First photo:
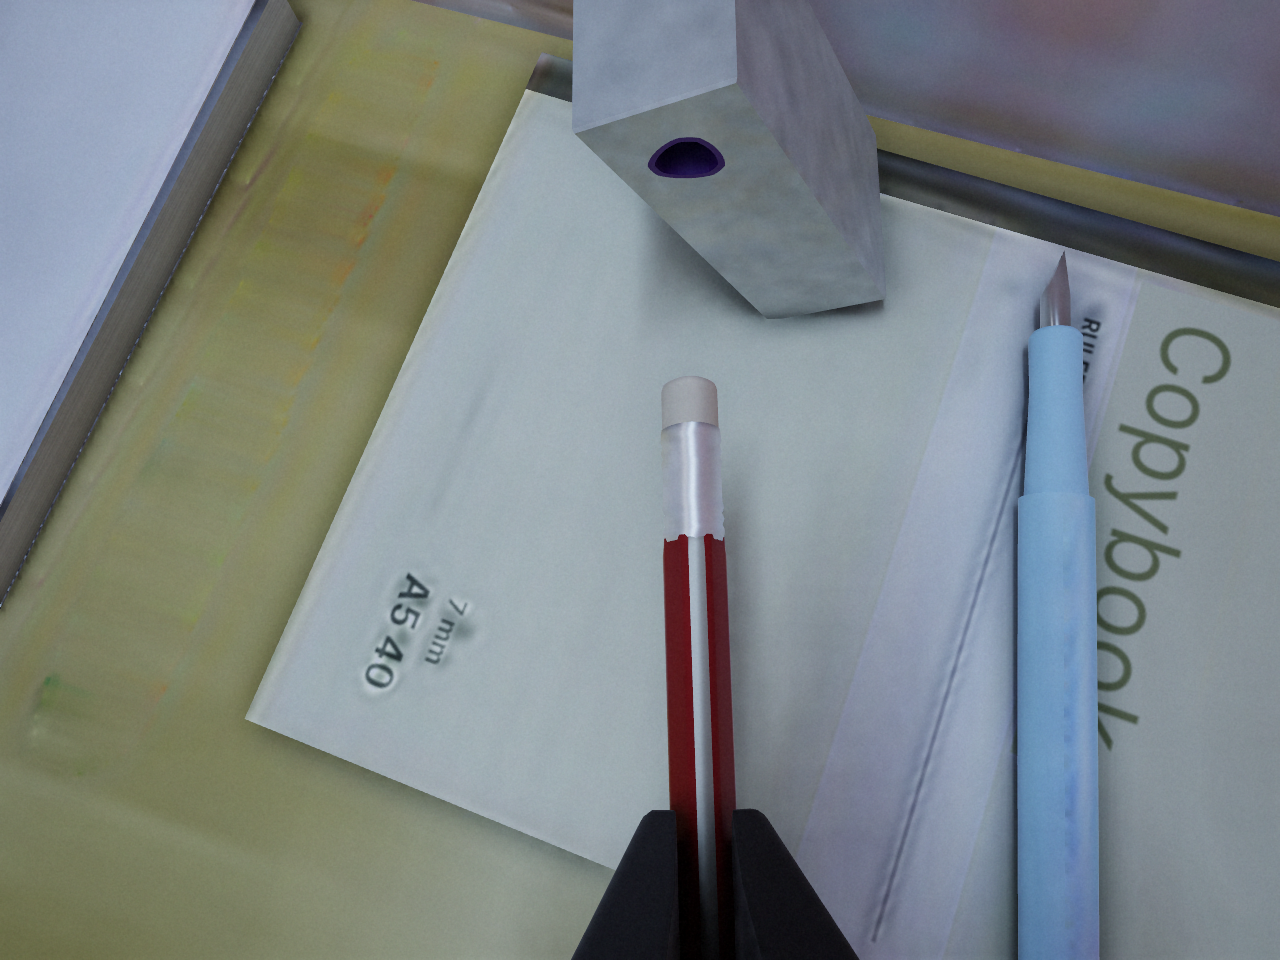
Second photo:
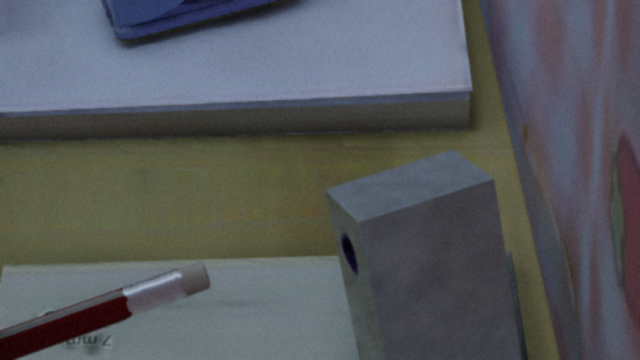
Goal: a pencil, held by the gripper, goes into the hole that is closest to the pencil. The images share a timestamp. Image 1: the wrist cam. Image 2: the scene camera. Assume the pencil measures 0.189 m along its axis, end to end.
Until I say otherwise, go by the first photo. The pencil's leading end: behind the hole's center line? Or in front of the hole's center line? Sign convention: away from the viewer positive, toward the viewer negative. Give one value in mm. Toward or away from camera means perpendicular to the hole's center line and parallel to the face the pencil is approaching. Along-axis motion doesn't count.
-8.9

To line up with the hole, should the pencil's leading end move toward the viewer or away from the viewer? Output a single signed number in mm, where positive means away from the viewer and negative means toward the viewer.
8.9

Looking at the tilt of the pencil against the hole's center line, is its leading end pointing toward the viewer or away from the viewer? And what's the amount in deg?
1° toward

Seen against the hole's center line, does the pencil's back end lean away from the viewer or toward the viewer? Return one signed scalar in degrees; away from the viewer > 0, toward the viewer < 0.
1

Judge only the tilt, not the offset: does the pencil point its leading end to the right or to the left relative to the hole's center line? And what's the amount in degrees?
1° left

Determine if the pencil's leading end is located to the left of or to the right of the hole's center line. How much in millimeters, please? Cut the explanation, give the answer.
0.2 mm left

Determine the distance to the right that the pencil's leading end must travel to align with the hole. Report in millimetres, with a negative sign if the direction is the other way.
0.2
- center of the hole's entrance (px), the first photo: (686, 160)
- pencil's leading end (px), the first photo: (689, 382)
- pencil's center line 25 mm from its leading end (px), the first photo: (696, 592)
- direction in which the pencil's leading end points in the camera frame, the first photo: [-0.02, -0.98, 0.20]
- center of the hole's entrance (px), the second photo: (349, 253)
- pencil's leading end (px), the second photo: (206, 273)
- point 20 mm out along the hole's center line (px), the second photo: (270, 279)
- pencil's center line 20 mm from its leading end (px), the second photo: (121, 303)
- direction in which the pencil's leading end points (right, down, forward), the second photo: [0.92, -0.32, 0.23]
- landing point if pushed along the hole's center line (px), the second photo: (348, 227)
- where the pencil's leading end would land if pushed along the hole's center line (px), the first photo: (684, 122)

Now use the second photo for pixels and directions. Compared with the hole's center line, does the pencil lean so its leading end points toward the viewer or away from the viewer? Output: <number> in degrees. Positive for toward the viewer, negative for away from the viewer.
1

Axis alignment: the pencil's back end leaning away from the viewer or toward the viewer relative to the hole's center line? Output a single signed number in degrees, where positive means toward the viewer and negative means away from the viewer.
-1
